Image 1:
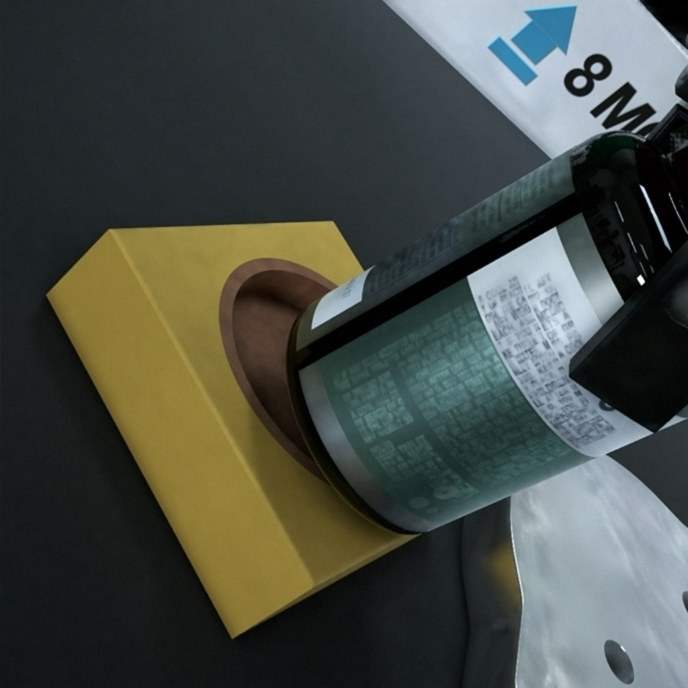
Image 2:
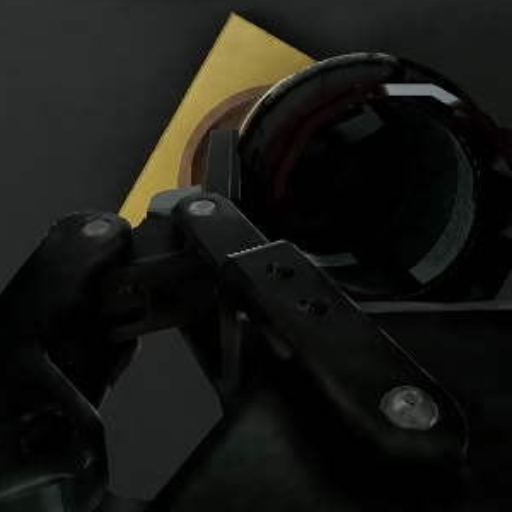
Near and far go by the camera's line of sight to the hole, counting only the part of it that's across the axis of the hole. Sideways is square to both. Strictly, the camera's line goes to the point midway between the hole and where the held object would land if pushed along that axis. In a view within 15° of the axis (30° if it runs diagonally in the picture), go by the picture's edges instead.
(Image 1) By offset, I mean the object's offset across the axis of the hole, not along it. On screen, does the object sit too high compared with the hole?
No
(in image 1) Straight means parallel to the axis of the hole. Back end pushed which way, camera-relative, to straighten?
Toward the camera.
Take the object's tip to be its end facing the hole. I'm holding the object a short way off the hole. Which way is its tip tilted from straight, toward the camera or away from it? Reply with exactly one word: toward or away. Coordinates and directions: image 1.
toward
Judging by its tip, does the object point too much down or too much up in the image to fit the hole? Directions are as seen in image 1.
up
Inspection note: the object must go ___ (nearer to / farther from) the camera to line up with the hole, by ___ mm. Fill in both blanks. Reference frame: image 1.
Farther from, 10.0 mm
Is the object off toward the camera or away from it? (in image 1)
toward
